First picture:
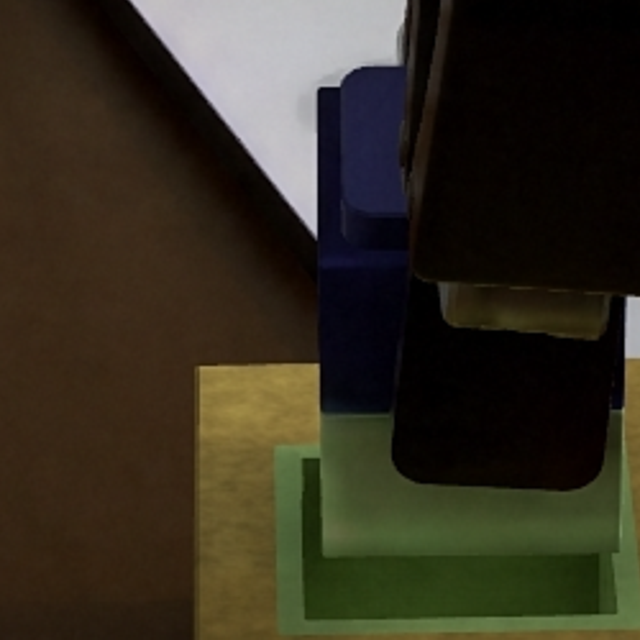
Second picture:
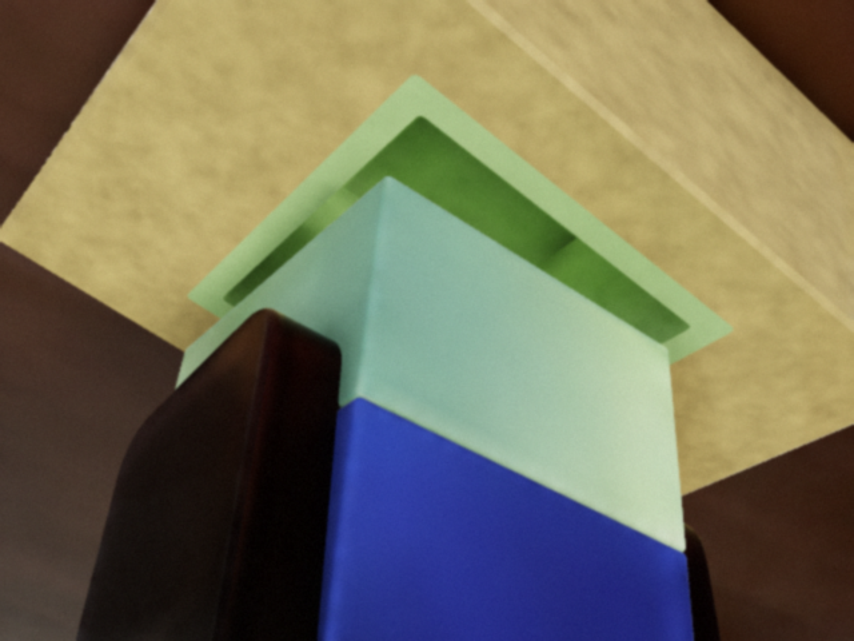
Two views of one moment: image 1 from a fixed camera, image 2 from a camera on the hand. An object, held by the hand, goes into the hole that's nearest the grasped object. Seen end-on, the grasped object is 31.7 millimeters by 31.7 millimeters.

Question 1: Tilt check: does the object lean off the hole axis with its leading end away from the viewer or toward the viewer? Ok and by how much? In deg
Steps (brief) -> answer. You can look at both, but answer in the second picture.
If it were straight, the object would be seen about 50° from end-on
It's seen about 55° from end-on
Its back end leans 55 - 50 = 5° away from the viewer, so its leading end points toward the viewer
Final answer: Toward, 5°

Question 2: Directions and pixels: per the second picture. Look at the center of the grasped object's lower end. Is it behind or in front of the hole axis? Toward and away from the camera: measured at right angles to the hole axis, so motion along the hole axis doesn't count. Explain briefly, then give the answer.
The second picture: leading end at [420, 347], hole at [445, 312]
The first picture: leading end at [468, 462], hole at [455, 534]
Let g be the gap along the axis, d the offset away from the second picture's camera, and s the offset to the right in the second picture
s ≈ -1.6 mm
In the second picture it looks 3.7 mm out along the axis: 0.74 g + 0.67 d + 0.01 s = 3.7
In the first picture it looks 7.8 mm out along the axis: 0.85 g - 0.28 d - 0.45 s = 7.8
Solving: g = 7.4 mm, d = -2.7 mm
Final answer: In front

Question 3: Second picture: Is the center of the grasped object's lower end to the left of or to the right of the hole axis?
Left

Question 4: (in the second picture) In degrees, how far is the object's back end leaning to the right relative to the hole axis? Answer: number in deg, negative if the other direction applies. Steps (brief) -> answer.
Leading end at [420, 347]
20 mm back along its center line: [401, 551]
If it were straight, that would be at [373, 537]
The difference has a component of 30.3 px to the right
At about 12.62 px/mm, that's 30.3 / 12.62 = 2.4 mm
Its back end leans asin(2.4 / 20) = 7° that way, so its leading end points to the left
Final answer: 7

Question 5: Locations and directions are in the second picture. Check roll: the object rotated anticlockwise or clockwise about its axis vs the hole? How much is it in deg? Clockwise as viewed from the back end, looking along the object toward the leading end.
Clockwise, 1°

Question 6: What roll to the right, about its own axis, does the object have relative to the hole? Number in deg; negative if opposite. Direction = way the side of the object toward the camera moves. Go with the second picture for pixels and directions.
1
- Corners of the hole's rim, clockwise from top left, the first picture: [299, 457], [600, 451], [618, 614], [304, 620]
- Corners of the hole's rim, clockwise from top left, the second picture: [221, 298], [420, 113], [692, 327], [464, 453]
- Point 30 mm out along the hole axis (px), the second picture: [382, 587]
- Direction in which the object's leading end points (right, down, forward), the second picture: [0.07, -0.80, 0.60]
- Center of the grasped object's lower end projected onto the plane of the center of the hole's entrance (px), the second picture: [434, 290]
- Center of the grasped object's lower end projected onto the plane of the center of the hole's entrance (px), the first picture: [468, 520]

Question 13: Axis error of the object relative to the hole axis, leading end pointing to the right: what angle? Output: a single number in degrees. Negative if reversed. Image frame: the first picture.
0
